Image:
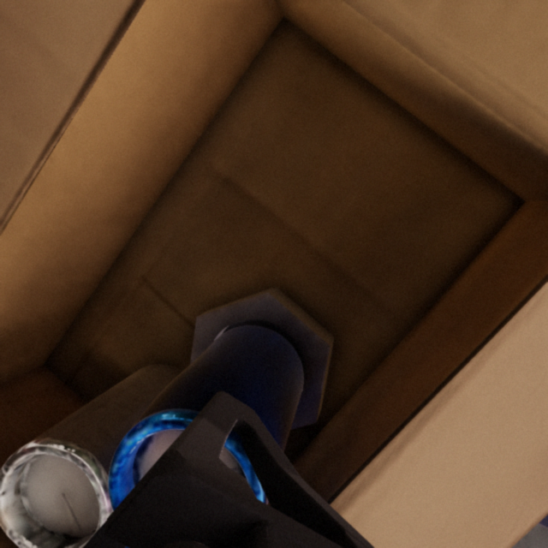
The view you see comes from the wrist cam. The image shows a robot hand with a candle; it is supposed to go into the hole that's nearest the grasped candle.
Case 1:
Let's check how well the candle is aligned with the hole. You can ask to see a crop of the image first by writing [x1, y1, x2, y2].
[180, 240, 400, 460]
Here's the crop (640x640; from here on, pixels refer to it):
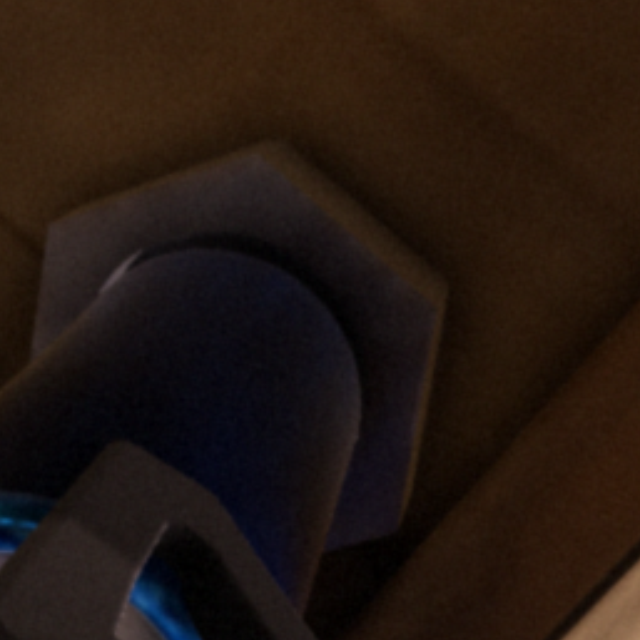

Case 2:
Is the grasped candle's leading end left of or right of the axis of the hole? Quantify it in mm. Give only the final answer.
Right, 1 mm

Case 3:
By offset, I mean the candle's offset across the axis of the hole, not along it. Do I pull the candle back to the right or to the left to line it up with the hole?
left

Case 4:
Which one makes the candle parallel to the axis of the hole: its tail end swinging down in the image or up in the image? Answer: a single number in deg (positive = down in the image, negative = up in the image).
-2

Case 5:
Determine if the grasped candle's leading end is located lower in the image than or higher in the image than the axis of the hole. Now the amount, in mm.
0 mm

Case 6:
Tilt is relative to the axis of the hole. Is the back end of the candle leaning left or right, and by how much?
Right, 3°

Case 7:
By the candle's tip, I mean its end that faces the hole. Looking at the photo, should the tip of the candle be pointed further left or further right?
It should be pointed further right.
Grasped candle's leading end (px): (215, 388)
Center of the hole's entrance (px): (219, 377)
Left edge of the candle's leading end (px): (73, 381)
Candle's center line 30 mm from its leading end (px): (176, 456)
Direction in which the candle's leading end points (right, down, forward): [0.16, -0.17, 0.97]
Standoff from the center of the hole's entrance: 8 mm
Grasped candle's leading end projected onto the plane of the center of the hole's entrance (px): (226, 375)
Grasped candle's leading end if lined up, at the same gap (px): (208, 390)
